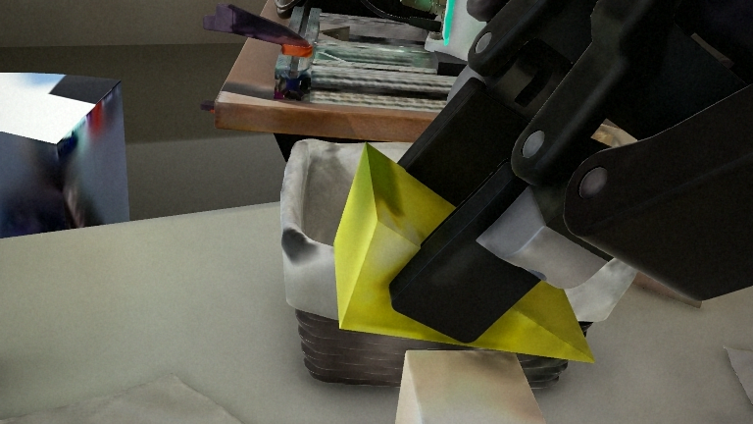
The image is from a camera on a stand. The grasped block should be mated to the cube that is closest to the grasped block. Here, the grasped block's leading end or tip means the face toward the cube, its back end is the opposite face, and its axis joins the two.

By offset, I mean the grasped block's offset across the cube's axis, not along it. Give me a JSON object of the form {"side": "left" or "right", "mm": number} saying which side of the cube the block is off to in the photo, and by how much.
{"side": "left", "mm": 7}
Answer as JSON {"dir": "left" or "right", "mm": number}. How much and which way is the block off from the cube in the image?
{"dir": "left", "mm": 7}
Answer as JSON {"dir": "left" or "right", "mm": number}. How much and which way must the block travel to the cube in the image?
{"dir": "right", "mm": 7}
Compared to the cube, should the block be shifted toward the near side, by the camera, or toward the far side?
Toward the near side, 9 mm.
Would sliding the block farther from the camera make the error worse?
Yes
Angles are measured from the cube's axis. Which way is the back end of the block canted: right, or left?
It's canted right.
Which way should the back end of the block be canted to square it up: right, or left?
It should be canted left.
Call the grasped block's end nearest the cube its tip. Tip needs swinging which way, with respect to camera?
Toward the camera.
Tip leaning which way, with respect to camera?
Away from the camera.
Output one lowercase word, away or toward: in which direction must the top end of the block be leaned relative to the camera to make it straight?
away
